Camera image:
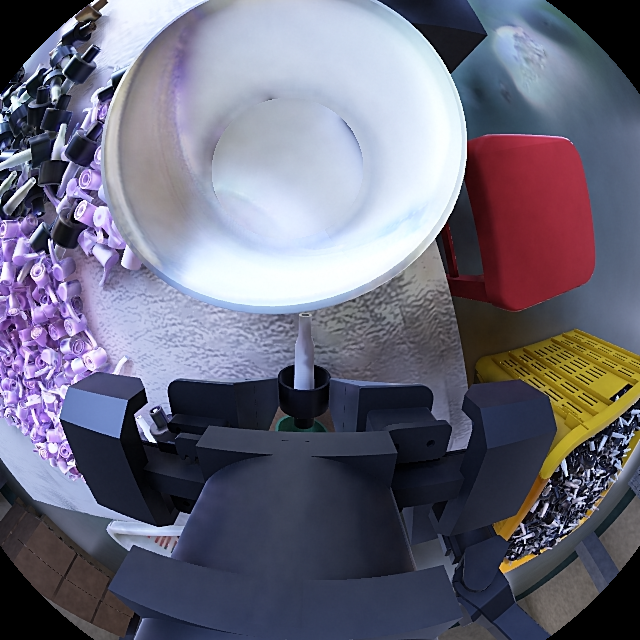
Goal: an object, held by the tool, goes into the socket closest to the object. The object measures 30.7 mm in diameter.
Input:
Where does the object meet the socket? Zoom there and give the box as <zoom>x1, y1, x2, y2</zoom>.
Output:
<zoom>180, 310, 400, 530</zoom>
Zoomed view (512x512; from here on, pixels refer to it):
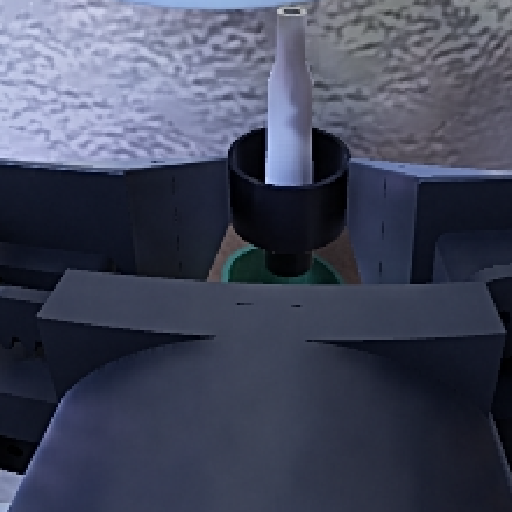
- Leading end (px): (288, 261)
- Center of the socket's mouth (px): (285, 283)
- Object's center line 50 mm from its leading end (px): (290, 100)
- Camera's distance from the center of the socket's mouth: 18.0 cm
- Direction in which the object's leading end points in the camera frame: [-0.04, 0.94, 0.33]
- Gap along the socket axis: 6.7 mm
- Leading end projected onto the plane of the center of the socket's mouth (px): (283, 278)
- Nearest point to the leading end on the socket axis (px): (290, 266)

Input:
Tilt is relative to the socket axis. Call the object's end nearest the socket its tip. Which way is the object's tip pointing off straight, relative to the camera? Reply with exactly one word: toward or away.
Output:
away

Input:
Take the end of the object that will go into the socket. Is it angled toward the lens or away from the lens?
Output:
Away from the lens

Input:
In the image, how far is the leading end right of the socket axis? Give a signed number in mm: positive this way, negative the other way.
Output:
-1.1

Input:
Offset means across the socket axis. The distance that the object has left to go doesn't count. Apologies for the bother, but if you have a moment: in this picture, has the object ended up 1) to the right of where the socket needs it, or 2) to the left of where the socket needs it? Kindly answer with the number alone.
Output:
2
